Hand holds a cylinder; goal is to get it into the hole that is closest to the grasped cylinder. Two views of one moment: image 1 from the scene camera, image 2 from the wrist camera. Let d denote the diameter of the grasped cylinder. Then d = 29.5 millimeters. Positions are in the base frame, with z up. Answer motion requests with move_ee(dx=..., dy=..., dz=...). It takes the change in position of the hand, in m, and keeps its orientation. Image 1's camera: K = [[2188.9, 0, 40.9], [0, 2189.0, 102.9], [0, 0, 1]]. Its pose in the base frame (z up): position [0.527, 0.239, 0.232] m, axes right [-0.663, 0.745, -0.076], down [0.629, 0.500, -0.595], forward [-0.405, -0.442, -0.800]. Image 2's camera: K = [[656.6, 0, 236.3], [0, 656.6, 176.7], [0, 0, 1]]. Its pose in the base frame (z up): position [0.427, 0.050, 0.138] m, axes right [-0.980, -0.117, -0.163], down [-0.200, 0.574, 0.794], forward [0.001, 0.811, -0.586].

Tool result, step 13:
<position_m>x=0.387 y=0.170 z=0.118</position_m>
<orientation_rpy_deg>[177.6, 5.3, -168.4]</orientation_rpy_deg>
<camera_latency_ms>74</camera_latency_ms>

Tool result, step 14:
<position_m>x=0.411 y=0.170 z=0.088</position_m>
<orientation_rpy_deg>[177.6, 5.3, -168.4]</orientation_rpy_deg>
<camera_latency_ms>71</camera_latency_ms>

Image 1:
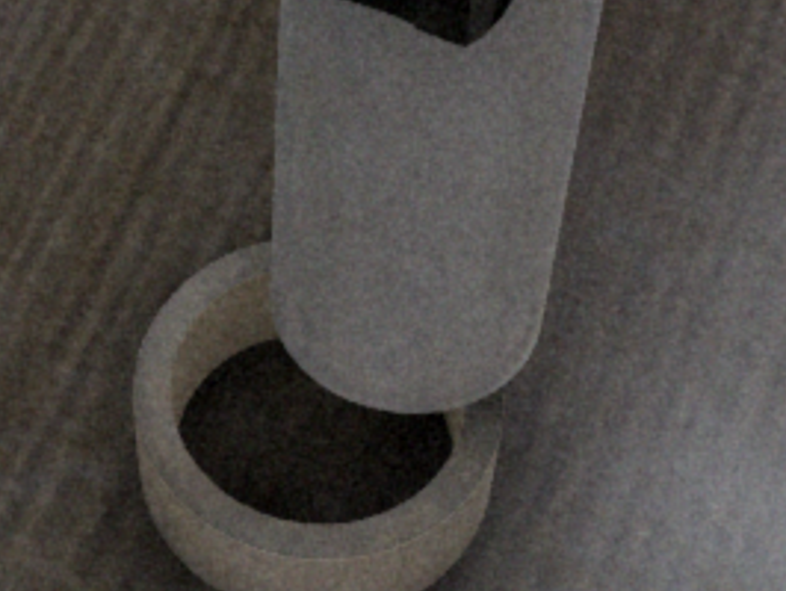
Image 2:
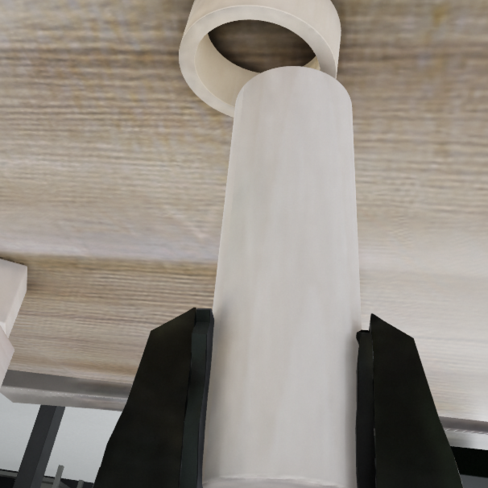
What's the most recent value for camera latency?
71 ms
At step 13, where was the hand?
x=0.387 y=0.170 z=0.118
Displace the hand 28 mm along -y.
move_ee(dx=0.000, dy=-0.028, dz=0.000)
